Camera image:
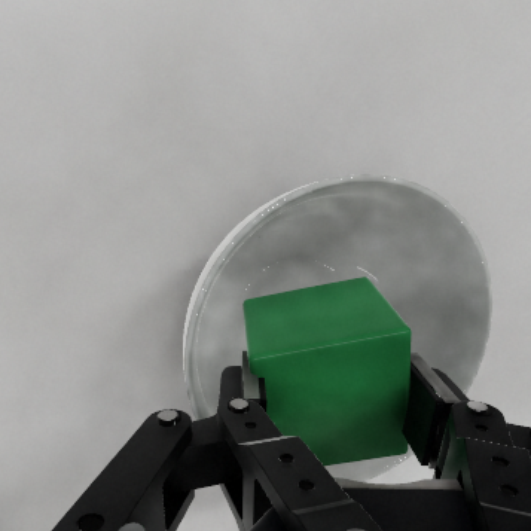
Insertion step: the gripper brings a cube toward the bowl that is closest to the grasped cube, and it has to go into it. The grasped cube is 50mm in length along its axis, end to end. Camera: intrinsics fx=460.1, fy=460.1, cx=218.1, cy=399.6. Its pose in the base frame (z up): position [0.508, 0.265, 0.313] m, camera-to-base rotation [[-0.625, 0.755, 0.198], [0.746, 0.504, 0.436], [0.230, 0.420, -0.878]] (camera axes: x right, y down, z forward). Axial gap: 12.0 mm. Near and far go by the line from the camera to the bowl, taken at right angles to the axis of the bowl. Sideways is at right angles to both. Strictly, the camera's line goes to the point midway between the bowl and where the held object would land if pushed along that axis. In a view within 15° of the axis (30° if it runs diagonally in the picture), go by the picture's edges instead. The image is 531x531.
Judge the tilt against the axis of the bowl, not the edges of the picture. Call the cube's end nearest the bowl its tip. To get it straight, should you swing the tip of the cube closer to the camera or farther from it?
closer

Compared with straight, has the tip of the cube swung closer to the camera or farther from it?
farther

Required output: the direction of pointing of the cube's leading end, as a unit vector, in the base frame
[-0.25, 0.10, -0.96]

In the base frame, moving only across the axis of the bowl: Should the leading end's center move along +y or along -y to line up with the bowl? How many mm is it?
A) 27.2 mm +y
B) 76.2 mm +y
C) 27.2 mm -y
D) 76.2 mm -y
A

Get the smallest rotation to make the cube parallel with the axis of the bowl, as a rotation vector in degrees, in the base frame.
[-6, -14, 0]

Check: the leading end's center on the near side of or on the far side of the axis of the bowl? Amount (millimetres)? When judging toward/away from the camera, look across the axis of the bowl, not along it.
Near side, 27.5 mm

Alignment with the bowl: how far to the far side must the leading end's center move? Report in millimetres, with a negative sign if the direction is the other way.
+27.5

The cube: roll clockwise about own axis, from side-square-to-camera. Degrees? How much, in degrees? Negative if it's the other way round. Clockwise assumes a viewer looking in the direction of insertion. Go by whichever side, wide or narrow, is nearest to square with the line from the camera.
+12.7

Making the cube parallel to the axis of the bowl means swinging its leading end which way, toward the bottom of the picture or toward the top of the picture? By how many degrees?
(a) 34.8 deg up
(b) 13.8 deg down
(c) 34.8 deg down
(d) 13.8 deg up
b

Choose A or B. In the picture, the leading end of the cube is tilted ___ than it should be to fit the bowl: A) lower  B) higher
B

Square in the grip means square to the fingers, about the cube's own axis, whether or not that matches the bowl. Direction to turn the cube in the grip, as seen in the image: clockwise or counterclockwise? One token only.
clockwise

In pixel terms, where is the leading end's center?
(309, 342)

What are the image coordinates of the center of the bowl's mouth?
(345, 357)

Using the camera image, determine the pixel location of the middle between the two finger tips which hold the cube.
(322, 375)

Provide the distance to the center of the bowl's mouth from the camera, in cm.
22.2 cm

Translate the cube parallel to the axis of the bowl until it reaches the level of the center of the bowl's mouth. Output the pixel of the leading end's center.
(298, 334)

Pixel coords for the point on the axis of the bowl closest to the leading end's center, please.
(358, 367)

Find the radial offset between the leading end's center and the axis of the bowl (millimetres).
27.8 mm
